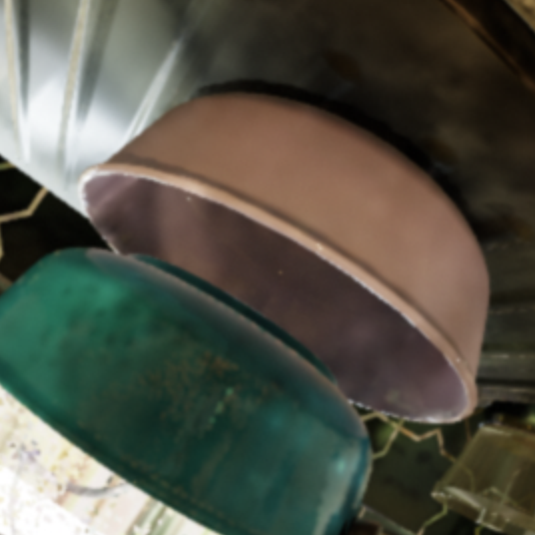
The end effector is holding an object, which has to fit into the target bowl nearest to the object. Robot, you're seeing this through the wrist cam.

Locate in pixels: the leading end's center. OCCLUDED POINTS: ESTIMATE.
(230, 325)

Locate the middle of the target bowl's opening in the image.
(262, 314)

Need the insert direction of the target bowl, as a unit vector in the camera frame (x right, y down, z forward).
[0.51, -0.81, 0.28]

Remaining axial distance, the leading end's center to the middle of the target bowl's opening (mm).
5.6 mm

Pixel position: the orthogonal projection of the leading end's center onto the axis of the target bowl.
(252, 332)

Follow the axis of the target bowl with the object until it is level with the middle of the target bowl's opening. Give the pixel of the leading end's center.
(240, 308)

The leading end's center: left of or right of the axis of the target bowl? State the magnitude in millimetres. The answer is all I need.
6.0 mm left

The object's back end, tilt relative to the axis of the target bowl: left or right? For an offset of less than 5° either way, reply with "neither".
neither

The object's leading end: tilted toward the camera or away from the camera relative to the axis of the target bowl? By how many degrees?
1.0° toward

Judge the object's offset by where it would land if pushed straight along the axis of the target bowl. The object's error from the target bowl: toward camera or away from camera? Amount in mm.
Away from camera, 7.6 mm.

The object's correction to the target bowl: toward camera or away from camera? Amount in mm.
Toward camera, 7.6 mm.

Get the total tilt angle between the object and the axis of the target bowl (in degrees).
1.5
